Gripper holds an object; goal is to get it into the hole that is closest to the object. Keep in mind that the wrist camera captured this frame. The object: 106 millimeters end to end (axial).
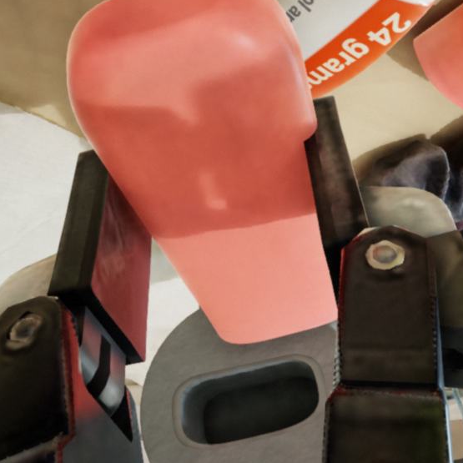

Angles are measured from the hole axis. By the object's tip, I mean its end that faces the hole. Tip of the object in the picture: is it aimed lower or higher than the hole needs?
lower
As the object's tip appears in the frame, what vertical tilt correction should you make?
Tip tilted up
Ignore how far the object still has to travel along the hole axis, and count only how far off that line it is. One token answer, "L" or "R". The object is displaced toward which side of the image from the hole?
R
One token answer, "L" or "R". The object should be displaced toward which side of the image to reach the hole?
L
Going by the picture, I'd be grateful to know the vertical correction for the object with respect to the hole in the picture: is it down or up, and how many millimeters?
Down, 24 mm
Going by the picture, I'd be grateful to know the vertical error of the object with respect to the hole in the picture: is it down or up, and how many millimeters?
Up, 24 mm
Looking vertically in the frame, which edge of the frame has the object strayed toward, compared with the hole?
The top edge
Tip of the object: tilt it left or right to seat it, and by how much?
Left by 2°
